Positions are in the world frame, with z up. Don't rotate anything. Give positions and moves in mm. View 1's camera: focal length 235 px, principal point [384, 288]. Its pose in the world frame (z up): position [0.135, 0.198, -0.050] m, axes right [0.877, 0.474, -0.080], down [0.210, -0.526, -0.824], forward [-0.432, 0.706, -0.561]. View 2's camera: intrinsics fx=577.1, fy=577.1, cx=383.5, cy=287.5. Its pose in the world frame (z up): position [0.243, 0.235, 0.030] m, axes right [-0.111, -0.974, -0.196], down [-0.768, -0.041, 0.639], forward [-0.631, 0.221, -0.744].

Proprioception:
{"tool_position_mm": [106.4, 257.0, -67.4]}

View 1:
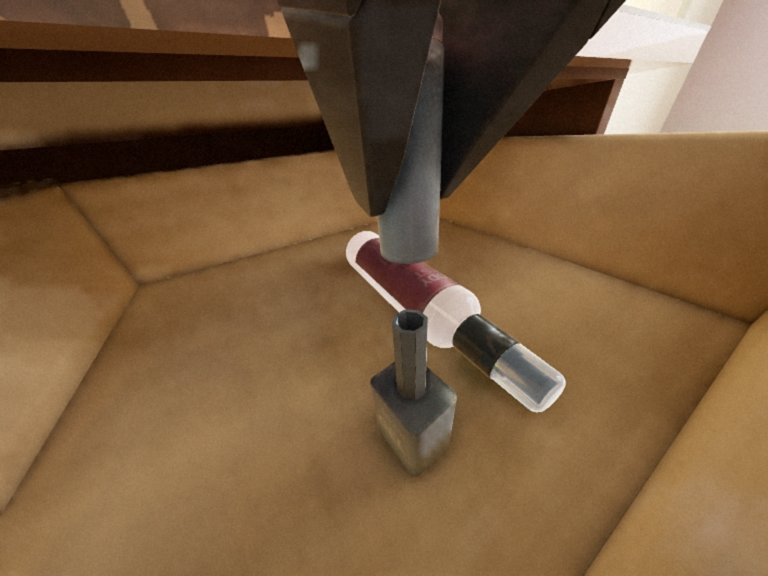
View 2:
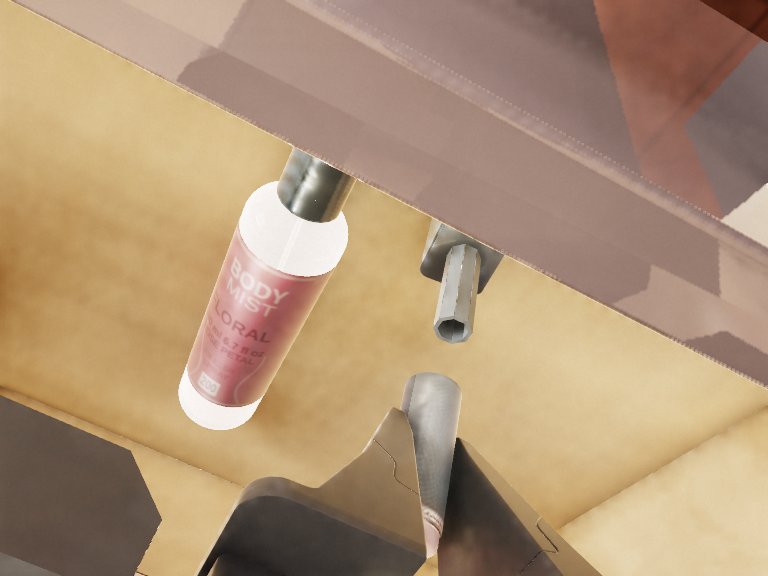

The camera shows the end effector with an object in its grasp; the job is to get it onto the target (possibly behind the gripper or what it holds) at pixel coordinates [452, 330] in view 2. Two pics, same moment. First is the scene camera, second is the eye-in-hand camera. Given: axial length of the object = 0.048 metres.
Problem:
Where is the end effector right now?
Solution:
[106.4, 257.0, -67.4]

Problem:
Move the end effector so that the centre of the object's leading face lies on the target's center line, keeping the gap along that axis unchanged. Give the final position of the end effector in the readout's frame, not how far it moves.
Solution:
[107.6, 253.9, -67.4]

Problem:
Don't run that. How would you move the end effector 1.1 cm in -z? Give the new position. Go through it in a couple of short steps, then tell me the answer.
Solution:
Now at [106.4, 257.0, -67.4]
Move by [0.0, 0.0, -11.0]
x: 106.4 + 0.0 = 106.4
y: 257.0 + 0.0 = 257.0
z: -67.4 - 11.0 = -78.4
So: [106.4, 257.0, -78.4]
